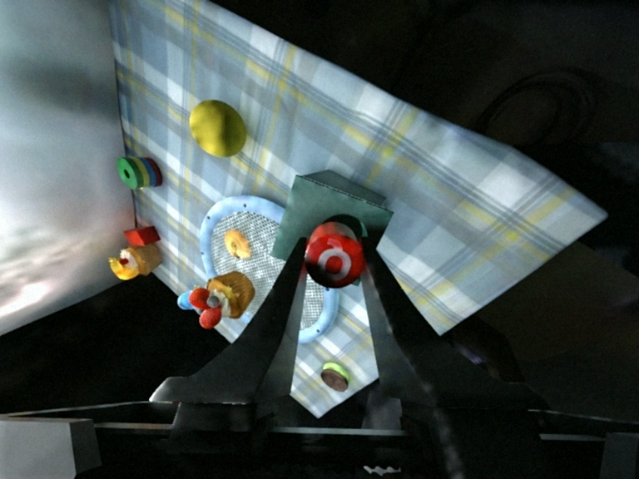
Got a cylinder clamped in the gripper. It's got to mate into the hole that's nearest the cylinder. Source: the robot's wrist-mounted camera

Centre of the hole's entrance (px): [341, 239]
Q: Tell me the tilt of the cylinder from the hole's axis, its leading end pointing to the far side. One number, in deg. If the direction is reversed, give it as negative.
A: 0
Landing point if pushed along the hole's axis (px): [332, 243]
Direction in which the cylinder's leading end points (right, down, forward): [0.04, -0.29, 0.96]
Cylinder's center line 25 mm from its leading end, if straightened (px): [335, 259]
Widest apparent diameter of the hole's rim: 52 px
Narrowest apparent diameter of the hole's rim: 49 px
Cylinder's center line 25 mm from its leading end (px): [334, 260]
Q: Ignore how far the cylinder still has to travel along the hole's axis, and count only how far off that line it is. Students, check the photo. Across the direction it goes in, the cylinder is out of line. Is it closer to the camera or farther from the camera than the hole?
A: Farther
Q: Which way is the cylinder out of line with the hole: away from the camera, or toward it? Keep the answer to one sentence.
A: It is out of line away from the camera.
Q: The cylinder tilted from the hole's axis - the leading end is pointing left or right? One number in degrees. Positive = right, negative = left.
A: 1
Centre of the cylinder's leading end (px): [332, 244]
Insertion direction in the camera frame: [0.02, -0.29, 0.96]
